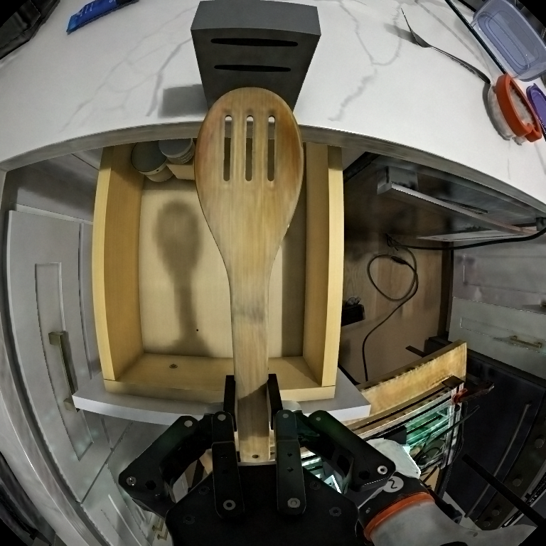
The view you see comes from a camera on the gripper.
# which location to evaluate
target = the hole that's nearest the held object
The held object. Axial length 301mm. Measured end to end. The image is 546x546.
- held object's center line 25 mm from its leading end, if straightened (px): (249, 121)

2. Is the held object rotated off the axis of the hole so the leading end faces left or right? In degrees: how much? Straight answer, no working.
1° left

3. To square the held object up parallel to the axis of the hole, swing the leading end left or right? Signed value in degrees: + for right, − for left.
1
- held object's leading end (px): (251, 87)
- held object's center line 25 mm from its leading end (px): (250, 124)
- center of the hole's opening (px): (252, 68)

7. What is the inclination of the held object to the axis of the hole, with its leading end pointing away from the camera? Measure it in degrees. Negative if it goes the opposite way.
-11
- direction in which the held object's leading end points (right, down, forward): [0.02, -0.97, -0.25]
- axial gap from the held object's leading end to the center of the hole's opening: 16 mm
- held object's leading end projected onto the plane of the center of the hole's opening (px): (252, 68)
